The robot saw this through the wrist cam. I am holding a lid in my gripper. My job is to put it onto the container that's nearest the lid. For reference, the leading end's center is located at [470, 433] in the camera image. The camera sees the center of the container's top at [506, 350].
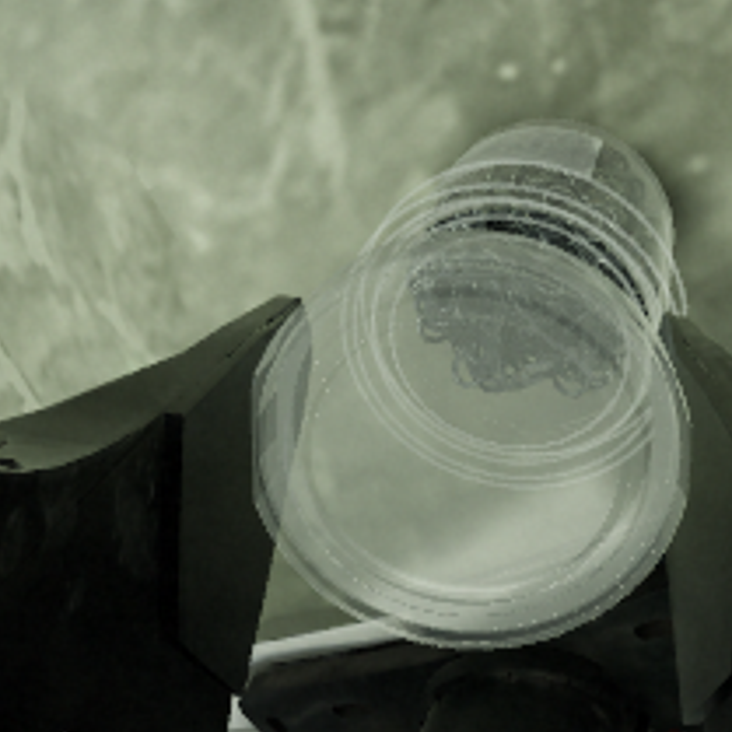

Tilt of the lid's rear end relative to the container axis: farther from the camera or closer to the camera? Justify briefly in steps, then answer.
Leading end at [470, 433]
10 mm back along its center line: [464, 463]
If it were straight, that would be at [453, 475]
The difference has a component of 13.4 px closer to the camera
At about 5.85 px/mm, that's 13.4 / 5.85 = 2.3 mm
Its rear end leans asin(2.3 / 10) = 13° that way, so its leading end points farther from the camera
Answer: Closer
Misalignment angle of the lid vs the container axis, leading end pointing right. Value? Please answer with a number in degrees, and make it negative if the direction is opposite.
-5
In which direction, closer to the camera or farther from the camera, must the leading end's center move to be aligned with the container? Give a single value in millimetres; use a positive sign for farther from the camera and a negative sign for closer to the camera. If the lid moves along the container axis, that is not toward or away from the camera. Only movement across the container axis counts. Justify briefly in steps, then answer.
Leading end at [470, 433], container at [506, 350]
Gap along the axis ≈ 28.9 mm
Pushed straight on, it lands at [509, 336]
Its miss has a component of 14.2 px closer to the camera
Scale that way ≈ 5.1 px/mm
Offset = 14.2 / 5.1 = 2.8 mm
Answer: 2.8
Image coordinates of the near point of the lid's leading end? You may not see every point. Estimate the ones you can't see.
[543, 241]
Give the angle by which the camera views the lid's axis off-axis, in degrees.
24°
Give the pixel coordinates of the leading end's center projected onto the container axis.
[466, 448]
